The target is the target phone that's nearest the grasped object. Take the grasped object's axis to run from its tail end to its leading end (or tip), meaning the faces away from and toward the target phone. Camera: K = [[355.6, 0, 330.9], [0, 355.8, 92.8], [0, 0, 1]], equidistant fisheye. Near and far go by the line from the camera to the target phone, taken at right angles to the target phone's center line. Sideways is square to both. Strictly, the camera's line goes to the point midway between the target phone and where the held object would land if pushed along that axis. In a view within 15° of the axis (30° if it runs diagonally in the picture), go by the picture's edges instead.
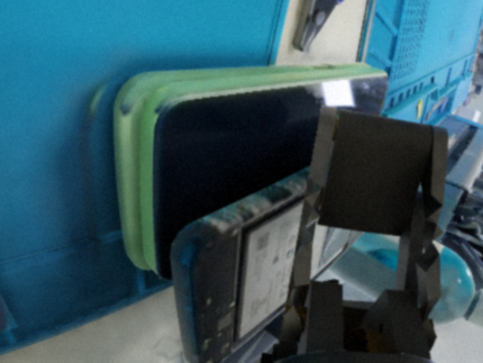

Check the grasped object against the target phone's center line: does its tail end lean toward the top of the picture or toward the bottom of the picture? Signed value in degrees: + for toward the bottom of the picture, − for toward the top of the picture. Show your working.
Leading end at (314, 221)
10 mm back along its center line: (331, 229)
If it were straight, that would be at (331, 230)
The difference has a component of 0.9 px toward the top of the picture
At about 2.06 px/mm, that's 0.9 / 2.06 = 0.4 mm
Its tail end leans asin(0.4 / 10) = 2° that way, so its leading end points toward the bottom of the picture
Answer: -2

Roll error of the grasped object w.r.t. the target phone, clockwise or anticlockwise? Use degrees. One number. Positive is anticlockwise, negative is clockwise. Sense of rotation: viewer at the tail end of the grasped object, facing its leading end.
1

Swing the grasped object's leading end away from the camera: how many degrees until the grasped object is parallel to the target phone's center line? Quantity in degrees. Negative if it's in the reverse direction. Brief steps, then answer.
Leading end at (314, 221)
10 mm back along its center line: (331, 229)
If it were straight, that would be at (331, 230)
The difference has a component of 0.1 px further from the camera
At about 0.71 px/mm, that's 0.1 / 0.71 = 0.1 mm
Its tail end leans asin(0.1 / 10) = 1° that way, so its leading end points nearer to the camera
Answer: 1

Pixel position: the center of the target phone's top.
(306, 156)

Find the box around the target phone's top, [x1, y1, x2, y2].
[158, 74, 388, 280]

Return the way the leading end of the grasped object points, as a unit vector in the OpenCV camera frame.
[-0.84, -0.28, 0.45]

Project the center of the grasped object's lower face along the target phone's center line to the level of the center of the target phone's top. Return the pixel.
(291, 207)

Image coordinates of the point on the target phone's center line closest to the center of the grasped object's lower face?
(331, 168)
